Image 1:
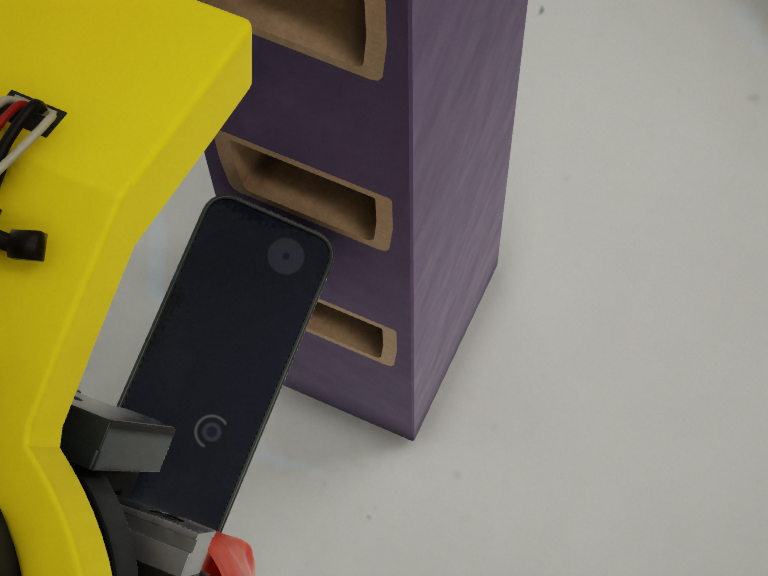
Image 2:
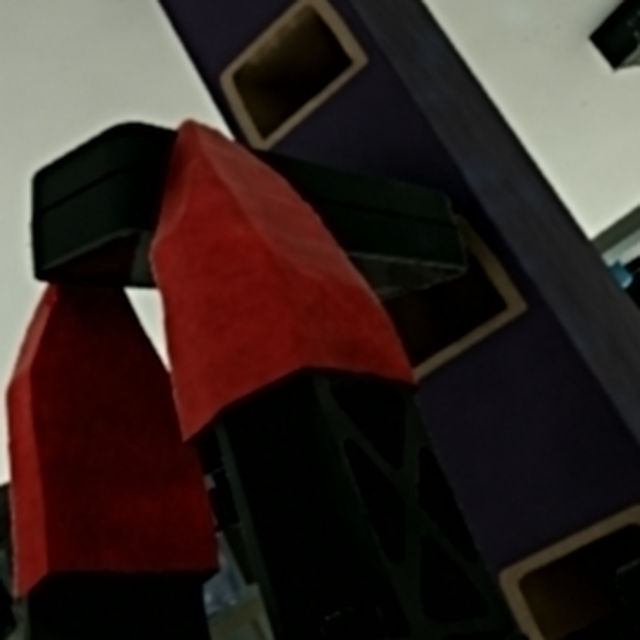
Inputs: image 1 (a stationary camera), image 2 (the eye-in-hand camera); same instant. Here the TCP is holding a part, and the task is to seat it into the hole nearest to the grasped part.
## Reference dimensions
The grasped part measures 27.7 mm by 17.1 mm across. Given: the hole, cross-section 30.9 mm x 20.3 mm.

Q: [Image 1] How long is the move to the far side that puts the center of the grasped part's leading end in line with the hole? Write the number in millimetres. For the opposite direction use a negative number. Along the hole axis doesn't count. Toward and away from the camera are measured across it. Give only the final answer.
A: -11.3
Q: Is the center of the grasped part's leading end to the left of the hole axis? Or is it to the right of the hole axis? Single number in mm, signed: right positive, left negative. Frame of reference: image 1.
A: -2.8
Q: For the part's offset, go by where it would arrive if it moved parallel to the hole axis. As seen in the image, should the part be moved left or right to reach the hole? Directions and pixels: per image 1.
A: Right
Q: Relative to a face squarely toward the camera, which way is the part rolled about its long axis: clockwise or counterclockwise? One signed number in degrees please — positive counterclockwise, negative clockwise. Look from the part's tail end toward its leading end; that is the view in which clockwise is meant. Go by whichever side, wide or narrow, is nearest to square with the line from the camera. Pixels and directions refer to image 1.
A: -1.2
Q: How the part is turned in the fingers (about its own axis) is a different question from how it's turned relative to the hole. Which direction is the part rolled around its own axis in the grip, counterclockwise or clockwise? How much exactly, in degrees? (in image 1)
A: clockwise, 17.2 degrees
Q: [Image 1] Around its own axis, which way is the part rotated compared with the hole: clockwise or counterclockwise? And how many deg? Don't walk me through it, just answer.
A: clockwise, 16.1 degrees
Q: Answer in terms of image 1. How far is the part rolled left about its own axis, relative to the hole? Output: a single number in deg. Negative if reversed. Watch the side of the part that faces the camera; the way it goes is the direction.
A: -16.1
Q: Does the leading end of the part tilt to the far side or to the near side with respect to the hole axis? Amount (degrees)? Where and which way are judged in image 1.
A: near side, 8.1 degrees
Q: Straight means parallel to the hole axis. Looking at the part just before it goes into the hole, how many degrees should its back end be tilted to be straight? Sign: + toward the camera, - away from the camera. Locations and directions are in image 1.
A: +8.1°
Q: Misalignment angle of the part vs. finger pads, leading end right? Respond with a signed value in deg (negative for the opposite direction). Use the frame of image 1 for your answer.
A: -0.7
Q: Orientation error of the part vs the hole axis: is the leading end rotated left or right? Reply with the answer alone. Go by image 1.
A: left
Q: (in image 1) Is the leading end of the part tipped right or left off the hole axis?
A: left
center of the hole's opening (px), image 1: (305, 192)
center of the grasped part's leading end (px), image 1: (273, 222)
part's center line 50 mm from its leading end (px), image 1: (175, 452)
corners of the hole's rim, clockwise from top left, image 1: (229, 139), (375, 198), (377, 244), (240, 188)
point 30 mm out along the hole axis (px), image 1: (235, 322)
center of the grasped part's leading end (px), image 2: (413, 249)
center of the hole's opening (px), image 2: (426, 303)
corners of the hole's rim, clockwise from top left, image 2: (352, 299), (455, 224), (508, 307), (397, 379)
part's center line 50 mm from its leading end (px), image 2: (253, 227)
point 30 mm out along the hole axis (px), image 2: (357, 315)
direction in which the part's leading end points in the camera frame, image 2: [0.67, 0.16, 0.72]
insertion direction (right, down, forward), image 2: [0.58, 0.06, 0.81]
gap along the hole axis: 4.2 mm
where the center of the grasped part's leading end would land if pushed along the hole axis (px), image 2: (422, 249)
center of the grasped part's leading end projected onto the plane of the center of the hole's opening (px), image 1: (282, 205)
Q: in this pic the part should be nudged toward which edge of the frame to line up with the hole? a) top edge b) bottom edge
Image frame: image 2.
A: b
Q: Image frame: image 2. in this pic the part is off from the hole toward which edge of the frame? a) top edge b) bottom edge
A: a
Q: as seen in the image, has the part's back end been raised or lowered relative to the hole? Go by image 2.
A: it's been raised.
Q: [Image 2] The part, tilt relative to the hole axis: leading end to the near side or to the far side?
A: near side
